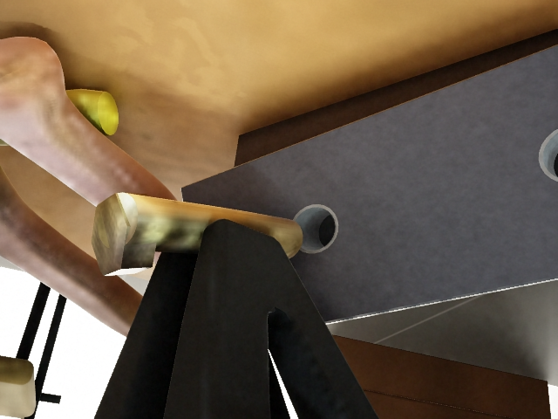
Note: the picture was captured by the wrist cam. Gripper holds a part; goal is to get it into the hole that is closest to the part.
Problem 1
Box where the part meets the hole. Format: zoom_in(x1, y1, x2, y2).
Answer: zoom_in(190, 130, 390, 330)
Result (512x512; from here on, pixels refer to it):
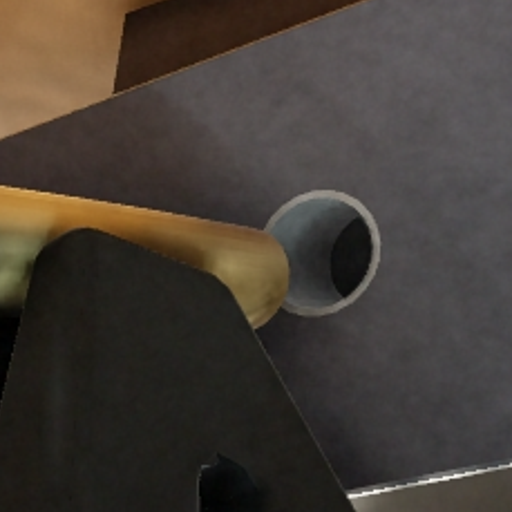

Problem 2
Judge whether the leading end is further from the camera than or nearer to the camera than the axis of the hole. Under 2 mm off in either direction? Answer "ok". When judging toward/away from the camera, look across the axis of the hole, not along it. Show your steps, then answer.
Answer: Leading end at (250, 281), hole at (316, 253)
Gap along the axis ≈ 9.2 mm
Pushed straight in, it lands at (312, 285)
Its miss has a component of 1.8 px further from the camera
Scale that way ≈ 11.06 px/mm
Offset = 1.8 / 11.06 = 0.2 mm
Answer: ok

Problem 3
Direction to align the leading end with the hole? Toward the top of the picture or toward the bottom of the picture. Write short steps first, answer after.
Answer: Leading end at (250, 281), hole at (316, 253)
Gap along the axis ≈ 9.2 mm
Pushed straight in, it lands at (312, 285)
Its miss has a component of 32.6 px toward the bottom of the picture
Scale that way ≈ 12.73 px/mm
Offset = 32.6 / 12.73 = 2.6 mm
Answer: Up

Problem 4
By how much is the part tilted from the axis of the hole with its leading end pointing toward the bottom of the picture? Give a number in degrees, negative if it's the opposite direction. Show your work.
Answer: Leading end at (250, 281)
20 mm back along its center line: (63, 261)
If it were straight, that would be at (81, 269)
The difference has a component of 6.9 px toward the top of the picture
At about 15.82 px/mm, that's 6.9 / 15.82 = 0.4 mm
Its tail end leans asin(0.4 / 20) = 1° that way, so its leading end points toward the bottom of the picture
Answer: 1

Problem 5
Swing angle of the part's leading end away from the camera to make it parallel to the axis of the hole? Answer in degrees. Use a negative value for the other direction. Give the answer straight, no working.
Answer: 4

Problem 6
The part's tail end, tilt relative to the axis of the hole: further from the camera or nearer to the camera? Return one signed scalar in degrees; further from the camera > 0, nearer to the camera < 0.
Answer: 4
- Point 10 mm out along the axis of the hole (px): (249, 246)
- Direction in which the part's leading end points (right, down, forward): [0.60, 0.10, 0.79]
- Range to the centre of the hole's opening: 12.3 cm
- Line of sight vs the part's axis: 37°
